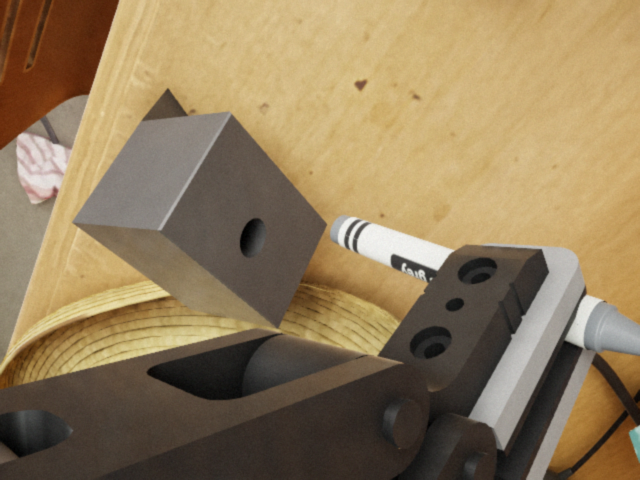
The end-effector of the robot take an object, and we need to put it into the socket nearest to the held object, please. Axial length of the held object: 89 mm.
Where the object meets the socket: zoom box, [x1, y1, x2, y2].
[140, 50, 480, 390]
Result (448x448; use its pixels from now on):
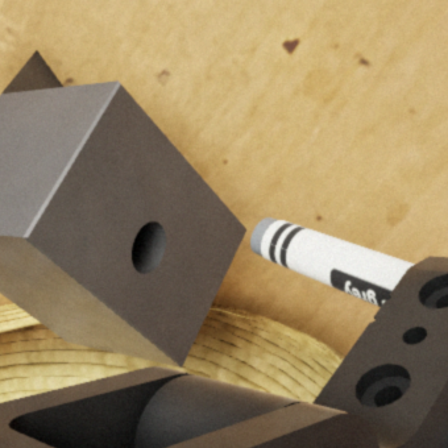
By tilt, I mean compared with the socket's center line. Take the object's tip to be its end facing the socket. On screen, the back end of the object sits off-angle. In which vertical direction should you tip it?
Up
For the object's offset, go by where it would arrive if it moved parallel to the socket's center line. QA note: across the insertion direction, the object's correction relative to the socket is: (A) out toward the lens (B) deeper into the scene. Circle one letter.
A
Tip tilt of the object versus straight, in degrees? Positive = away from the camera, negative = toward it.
+17°
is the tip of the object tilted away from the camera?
yes
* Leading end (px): [262, 235]
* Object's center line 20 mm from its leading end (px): [321, 257]
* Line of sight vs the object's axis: 36°
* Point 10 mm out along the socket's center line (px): [181, 250]
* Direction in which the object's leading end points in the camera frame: [-0.53, -0.22, 0.82]
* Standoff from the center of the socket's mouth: 27.4 mm
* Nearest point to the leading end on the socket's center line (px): [244, 256]
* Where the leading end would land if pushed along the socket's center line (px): [167, 228]
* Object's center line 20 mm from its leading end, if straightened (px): [345, 240]
